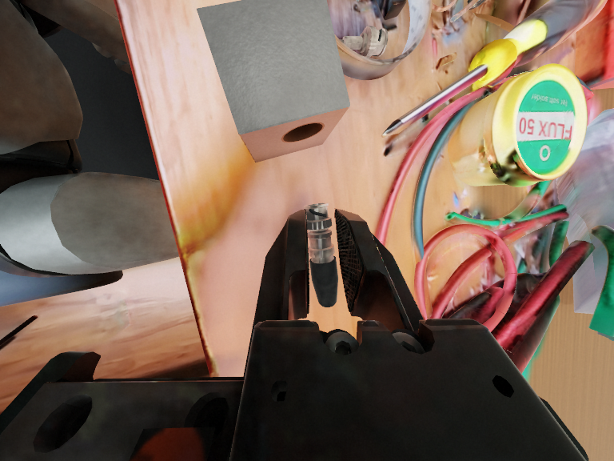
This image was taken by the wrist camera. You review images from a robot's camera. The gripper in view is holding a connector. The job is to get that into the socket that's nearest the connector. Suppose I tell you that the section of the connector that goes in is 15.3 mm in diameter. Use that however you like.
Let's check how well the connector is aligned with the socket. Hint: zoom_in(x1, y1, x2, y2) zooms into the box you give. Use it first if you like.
zoom_in(190, 20, 470, 300)
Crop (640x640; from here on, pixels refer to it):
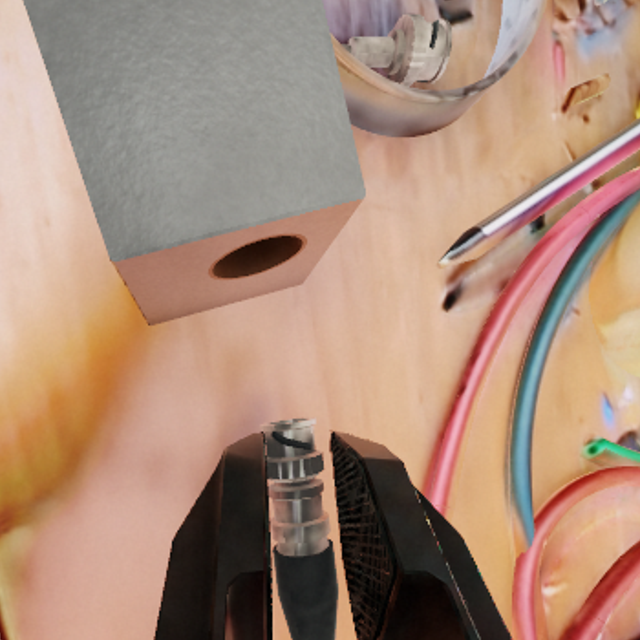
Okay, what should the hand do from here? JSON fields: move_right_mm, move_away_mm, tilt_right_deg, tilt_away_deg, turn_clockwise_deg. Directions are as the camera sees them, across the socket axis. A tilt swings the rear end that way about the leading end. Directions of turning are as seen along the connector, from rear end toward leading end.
{"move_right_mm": 3.3, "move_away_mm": -2.7, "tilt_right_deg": 9, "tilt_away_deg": -1, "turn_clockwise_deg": 0}
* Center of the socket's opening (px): (257, 258)
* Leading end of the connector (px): (287, 421)
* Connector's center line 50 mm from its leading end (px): (310, 614)
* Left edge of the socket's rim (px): (213, 273)
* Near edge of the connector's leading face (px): (287, 423)
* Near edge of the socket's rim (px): (253, 242)
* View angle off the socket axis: 73°
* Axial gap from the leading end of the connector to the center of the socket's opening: 35.1 mm
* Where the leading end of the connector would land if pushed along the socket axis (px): (244, 267)
